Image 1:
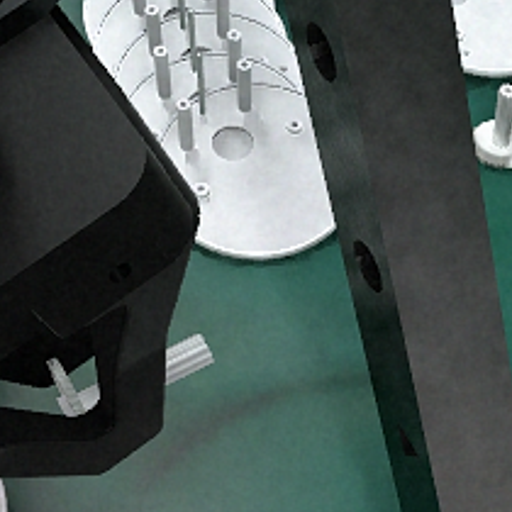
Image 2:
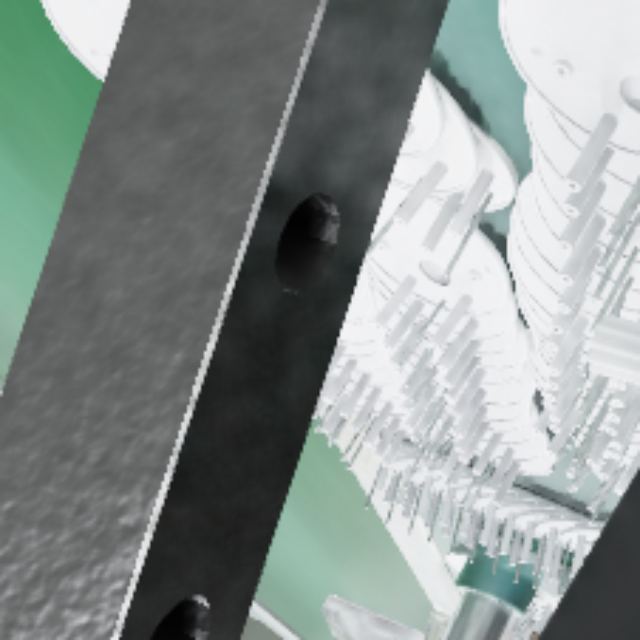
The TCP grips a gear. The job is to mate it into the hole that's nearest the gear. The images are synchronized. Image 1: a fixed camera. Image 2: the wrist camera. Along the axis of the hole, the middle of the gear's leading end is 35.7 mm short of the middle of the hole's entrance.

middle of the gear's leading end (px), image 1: (205, 348)
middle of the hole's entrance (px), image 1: (367, 266)
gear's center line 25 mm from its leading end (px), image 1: (78, 411)
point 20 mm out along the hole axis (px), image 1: (275, 306)
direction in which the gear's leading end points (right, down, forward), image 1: [0.84, -0.43, 0.33]
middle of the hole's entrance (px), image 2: (308, 243)
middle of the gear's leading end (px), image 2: (600, 343)
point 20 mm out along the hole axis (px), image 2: (472, 299)
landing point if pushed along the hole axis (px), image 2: (292, 238)
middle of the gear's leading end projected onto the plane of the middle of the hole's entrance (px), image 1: (375, 273)

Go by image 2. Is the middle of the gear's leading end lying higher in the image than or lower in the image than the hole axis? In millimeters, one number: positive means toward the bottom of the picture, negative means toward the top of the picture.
0.0

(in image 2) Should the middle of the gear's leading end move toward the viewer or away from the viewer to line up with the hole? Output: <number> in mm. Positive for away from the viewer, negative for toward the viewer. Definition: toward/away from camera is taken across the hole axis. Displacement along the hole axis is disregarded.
+3.2

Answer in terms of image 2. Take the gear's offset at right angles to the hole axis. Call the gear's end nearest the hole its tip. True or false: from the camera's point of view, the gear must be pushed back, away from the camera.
True
